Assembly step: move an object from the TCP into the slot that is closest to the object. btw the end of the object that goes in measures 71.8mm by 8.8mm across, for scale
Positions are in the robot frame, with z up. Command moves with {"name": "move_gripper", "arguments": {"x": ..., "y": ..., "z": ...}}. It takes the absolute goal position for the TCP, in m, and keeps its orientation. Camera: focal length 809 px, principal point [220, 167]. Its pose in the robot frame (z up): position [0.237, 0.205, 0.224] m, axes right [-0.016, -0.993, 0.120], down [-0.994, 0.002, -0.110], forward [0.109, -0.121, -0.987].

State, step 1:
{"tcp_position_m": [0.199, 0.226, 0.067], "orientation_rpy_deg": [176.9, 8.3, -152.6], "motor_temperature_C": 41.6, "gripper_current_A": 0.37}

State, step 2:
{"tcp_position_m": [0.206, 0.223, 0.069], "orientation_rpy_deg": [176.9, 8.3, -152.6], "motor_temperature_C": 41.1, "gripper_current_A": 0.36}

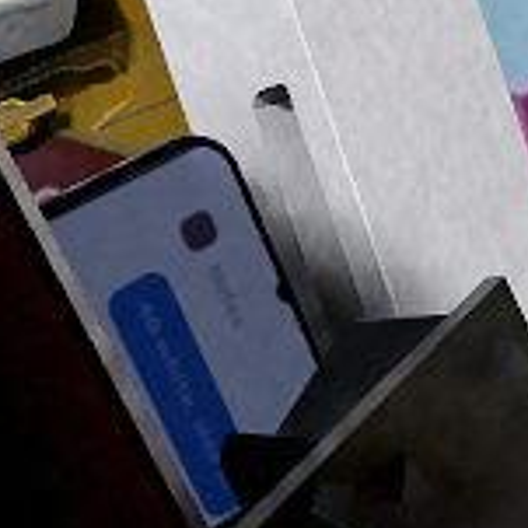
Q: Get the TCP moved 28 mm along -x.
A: {"name": "move_gripper", "arguments": {"x": 0.178, "y": 0.223, "z": 0.069}}
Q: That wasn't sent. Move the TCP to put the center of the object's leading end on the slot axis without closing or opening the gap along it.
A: {"name": "move_gripper", "arguments": {"x": 0.207, "y": 0.220, "z": 0.075}}
